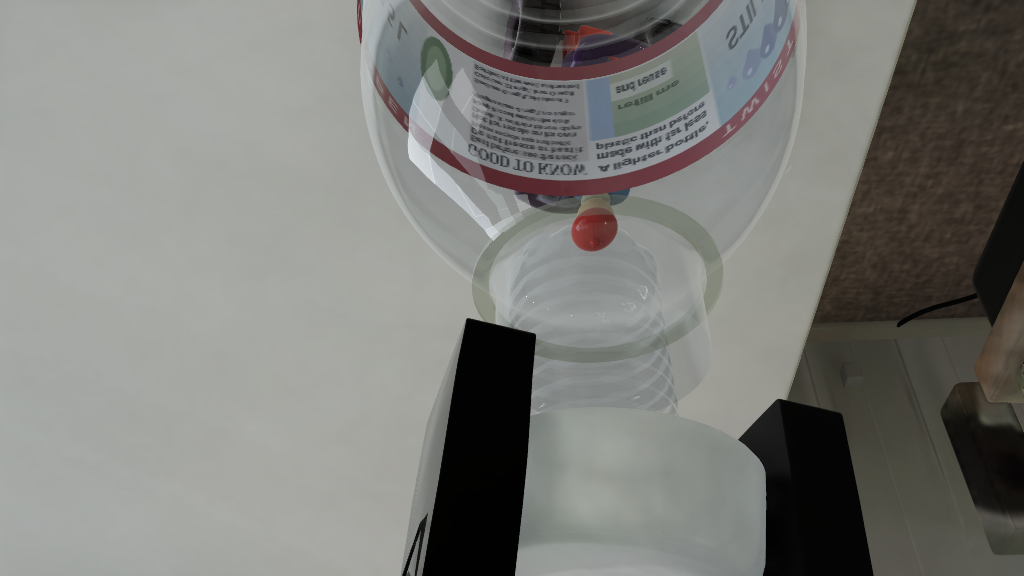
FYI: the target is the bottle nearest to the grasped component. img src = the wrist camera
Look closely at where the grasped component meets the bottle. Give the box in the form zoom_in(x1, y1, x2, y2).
zoom_in(400, 146, 830, 576)
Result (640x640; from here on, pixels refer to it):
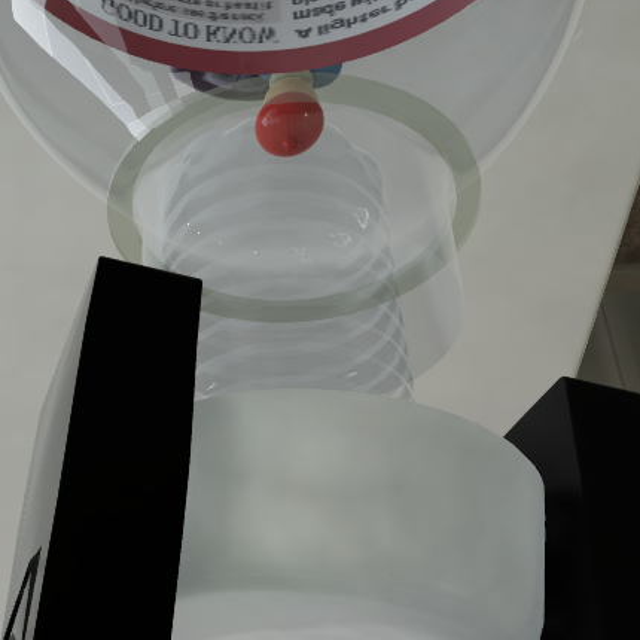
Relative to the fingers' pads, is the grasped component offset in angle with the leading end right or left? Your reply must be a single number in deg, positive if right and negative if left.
0
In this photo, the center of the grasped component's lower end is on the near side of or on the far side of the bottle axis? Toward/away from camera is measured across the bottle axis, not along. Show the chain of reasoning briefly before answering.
Leading end at (331, 475), bottle at (302, 325)
Gap along the axis ≈ 8.0 mm
Pushed straight on, it lands at (321, 378)
Its miss has a component of 54.3 px to the far side
Scale that way ≈ 7.9 px/mm
Offset = 54.3 / 7.9 = 6.9 mm
=> Far side
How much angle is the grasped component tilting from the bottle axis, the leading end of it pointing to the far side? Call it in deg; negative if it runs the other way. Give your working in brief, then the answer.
If it were straight, the grasped component would be seen about 61° from end-on
It's seen about 68° from end-on
Its back end leans 68 - 61 = 7° to the far side, so its leading end points to the near side
=> -7
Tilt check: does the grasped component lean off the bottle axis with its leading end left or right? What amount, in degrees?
Right, 8 degrees
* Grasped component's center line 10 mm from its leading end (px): (322, 620)
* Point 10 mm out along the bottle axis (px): (313, 451)
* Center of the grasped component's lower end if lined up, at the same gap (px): (310, 425)
